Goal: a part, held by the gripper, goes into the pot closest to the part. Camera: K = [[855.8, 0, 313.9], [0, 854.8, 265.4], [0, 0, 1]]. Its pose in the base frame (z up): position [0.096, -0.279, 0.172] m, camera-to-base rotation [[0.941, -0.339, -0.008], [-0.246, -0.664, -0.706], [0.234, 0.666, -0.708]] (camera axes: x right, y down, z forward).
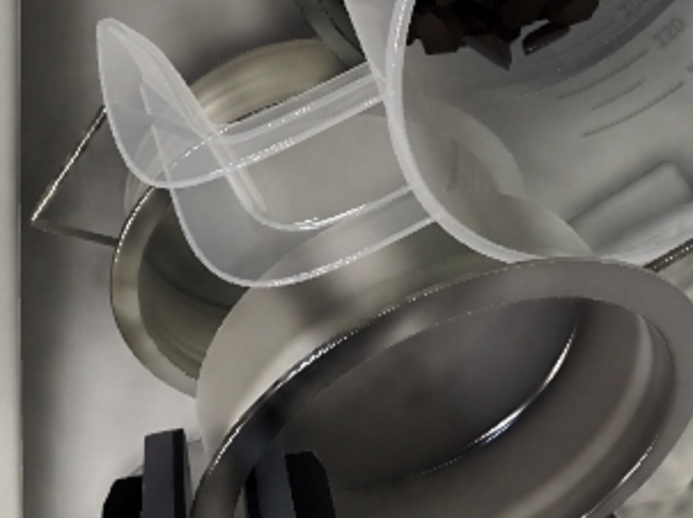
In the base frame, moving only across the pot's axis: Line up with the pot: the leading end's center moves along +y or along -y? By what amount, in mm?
2.4 mm -y
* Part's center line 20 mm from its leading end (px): (439, 433)

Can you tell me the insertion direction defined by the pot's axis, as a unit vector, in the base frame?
[0.00, 0.00, -1.00]

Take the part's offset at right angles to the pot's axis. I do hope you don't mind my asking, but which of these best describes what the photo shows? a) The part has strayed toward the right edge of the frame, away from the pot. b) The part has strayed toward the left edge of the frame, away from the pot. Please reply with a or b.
a

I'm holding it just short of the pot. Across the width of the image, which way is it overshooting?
To the right.
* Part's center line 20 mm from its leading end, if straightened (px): (431, 437)

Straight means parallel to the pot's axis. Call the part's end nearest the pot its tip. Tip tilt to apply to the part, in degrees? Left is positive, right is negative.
-5°

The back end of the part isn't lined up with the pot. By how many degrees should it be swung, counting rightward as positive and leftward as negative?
-5°
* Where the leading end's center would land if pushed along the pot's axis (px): (358, 259)

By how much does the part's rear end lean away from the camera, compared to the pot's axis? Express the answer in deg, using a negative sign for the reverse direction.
-1
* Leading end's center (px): (399, 358)
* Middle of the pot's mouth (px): (328, 277)

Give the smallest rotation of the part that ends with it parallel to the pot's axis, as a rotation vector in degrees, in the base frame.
[1, -5, 0]
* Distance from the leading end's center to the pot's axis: 8.2 mm
